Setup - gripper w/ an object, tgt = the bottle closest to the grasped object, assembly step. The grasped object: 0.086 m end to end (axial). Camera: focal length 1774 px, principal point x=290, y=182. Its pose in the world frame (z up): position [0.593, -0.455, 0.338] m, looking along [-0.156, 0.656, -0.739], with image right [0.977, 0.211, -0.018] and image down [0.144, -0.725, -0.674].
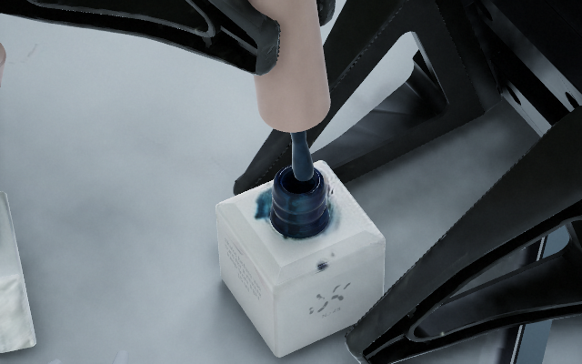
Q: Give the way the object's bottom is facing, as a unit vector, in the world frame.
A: [0.05, 0.10, -0.99]
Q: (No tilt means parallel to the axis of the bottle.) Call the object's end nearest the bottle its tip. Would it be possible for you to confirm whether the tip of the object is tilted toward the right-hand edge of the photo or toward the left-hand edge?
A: It is tilted toward the right-hand edge.
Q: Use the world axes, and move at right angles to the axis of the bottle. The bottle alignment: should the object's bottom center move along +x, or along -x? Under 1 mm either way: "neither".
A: -x
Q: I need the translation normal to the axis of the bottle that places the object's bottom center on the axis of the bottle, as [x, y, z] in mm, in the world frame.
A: [-1.6, 1.3, 0.0]
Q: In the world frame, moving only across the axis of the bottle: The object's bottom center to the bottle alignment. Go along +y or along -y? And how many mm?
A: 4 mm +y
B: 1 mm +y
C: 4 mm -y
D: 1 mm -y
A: B
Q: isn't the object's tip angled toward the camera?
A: no
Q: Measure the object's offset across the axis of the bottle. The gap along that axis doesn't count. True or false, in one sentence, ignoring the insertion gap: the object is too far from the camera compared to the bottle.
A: False, it is not too far from the camera.
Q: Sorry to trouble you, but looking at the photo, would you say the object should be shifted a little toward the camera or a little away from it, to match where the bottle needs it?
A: away
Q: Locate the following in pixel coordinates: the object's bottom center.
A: x=304, y=176
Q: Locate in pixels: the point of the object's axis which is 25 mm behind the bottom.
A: x=294, y=104
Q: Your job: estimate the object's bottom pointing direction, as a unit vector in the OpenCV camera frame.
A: [0.09, 0.61, 0.79]
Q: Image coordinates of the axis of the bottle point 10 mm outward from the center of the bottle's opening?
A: x=298, y=149
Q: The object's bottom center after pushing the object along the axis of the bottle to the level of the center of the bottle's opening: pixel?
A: x=304, y=184
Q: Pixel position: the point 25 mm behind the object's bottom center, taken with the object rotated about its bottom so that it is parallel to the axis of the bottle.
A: x=302, y=97
